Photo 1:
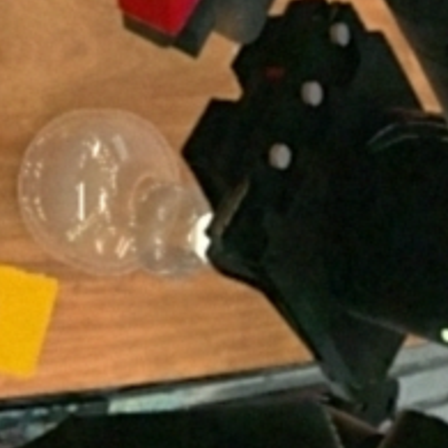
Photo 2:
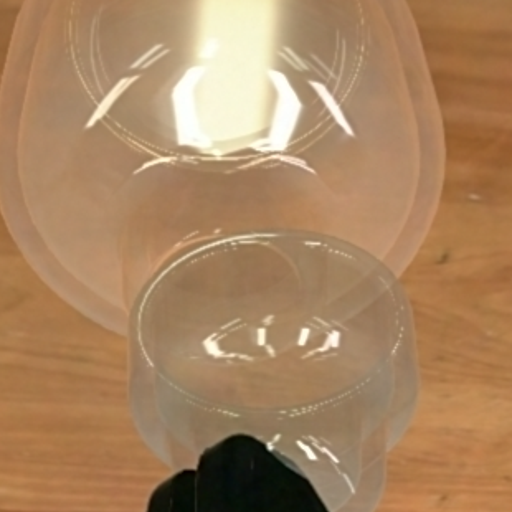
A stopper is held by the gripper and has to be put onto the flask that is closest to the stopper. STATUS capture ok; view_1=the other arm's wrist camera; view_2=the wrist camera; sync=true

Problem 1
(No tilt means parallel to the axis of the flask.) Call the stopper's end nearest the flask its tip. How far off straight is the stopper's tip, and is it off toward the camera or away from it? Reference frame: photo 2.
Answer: 3°, toward the camera
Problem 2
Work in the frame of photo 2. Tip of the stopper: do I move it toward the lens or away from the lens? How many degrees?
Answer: Away from the lens, 3°
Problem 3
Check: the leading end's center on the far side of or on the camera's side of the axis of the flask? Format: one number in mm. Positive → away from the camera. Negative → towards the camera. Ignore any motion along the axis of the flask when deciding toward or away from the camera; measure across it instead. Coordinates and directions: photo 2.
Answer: -8.2
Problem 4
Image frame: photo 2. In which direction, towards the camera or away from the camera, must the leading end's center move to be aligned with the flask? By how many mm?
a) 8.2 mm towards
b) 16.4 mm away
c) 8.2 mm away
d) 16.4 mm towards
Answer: c
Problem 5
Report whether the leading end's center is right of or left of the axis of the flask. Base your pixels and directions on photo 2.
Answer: Right
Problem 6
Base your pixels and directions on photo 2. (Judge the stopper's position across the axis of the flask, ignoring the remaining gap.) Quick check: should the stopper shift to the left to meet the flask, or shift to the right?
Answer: It should shift to the left.
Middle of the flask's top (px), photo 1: (153, 202)
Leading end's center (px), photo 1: (163, 229)
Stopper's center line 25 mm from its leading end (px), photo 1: (200, 235)
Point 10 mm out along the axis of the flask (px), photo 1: (167, 205)
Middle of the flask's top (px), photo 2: (226, 301)
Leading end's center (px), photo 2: (271, 328)
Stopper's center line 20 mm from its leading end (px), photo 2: (278, 444)
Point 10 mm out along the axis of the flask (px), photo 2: (227, 349)
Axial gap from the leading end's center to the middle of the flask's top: 14.5 mm
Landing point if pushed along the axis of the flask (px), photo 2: (267, 259)
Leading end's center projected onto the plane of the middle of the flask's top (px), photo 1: (143, 223)
